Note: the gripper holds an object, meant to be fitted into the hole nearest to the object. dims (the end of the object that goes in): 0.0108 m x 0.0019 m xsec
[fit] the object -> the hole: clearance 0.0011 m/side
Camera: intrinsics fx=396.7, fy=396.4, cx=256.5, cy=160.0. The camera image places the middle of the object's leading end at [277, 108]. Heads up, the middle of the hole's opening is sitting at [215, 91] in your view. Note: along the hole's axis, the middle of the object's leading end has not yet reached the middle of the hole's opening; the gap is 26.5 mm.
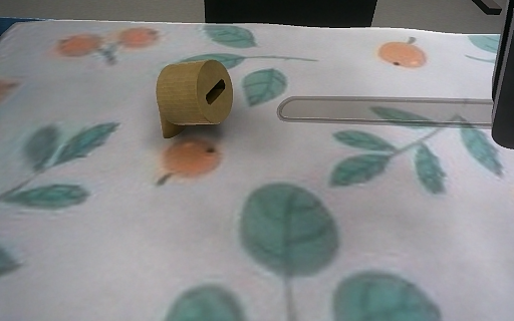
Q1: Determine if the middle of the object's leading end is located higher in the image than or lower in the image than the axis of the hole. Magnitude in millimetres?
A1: lower, 6 mm
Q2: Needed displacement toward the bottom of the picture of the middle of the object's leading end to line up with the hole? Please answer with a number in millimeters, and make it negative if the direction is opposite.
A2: -6
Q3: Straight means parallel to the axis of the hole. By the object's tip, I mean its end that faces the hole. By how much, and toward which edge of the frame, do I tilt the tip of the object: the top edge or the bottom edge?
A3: 4° toward the bottom edge
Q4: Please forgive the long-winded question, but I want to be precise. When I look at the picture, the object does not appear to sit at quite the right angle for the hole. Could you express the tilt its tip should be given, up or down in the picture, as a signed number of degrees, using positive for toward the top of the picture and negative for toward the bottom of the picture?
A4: -4°
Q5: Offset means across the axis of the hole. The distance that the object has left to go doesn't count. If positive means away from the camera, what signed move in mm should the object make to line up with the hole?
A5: +5 mm
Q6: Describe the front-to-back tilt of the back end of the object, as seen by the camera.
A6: Leaning away from the camera
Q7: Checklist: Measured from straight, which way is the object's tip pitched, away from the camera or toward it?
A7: The tip is pitched 2° toward the camera.
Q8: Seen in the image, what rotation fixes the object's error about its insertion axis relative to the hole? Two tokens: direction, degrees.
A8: clockwise 12
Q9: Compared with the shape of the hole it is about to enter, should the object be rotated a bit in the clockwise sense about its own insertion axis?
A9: Yes
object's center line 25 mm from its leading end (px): [359, 111]
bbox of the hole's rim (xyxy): [205, 78, 225, 104]
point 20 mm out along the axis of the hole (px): [266, 88]
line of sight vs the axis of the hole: 55°
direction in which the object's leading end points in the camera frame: [-0.89, -0.09, 0.44]
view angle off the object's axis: 66°
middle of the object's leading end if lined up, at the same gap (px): [284, 87]
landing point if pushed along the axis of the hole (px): [208, 111]
